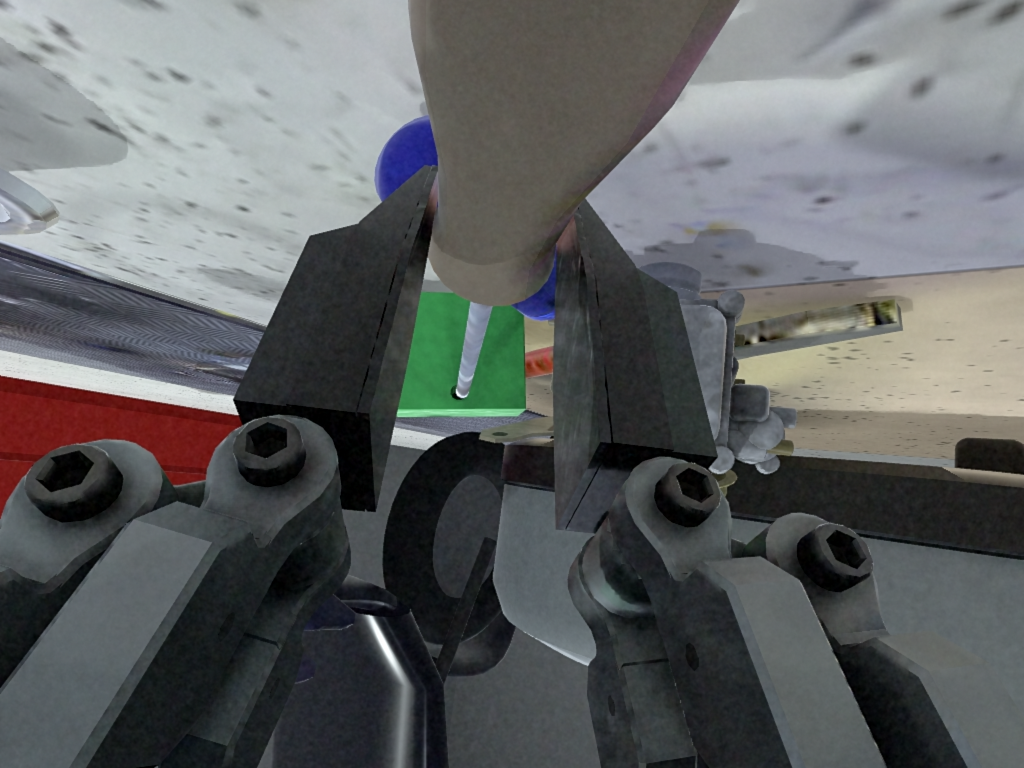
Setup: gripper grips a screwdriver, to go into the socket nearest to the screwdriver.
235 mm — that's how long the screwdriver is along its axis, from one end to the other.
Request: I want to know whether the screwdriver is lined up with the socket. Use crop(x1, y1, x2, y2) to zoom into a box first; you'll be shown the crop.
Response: crop(410, 340, 510, 440)
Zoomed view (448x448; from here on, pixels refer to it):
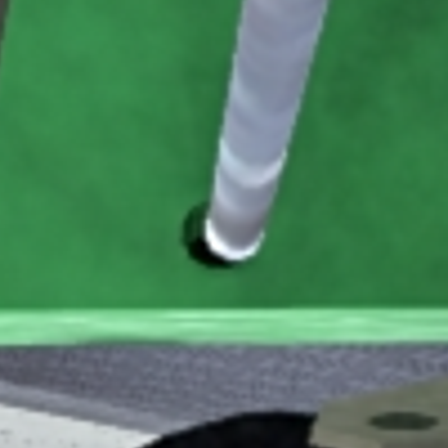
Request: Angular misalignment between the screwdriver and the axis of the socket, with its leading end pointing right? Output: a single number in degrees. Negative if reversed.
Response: -2.8
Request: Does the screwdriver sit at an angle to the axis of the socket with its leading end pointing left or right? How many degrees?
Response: left, 2.8°
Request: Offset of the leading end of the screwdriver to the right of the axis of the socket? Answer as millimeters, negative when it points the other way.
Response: 1.6
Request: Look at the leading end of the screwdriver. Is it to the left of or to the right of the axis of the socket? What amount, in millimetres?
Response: right, 1.6 mm
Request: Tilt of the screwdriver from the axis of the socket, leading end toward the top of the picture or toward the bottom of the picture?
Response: down
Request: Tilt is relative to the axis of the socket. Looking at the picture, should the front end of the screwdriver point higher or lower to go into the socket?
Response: higher
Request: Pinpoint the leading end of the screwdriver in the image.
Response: (234, 232)
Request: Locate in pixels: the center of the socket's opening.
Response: (217, 234)
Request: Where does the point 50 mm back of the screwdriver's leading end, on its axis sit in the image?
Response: (275, 109)
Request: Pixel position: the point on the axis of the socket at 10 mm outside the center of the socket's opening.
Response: (218, 219)
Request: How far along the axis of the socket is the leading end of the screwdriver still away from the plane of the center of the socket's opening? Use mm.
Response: Hard to tell from nearly end-on: probably 0 to 21 mm. A look from the side would settle it.
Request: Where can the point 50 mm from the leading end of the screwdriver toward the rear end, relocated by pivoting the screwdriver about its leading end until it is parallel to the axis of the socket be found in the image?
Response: (243, 145)
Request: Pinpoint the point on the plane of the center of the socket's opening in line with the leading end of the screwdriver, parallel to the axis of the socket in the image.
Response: (234, 235)
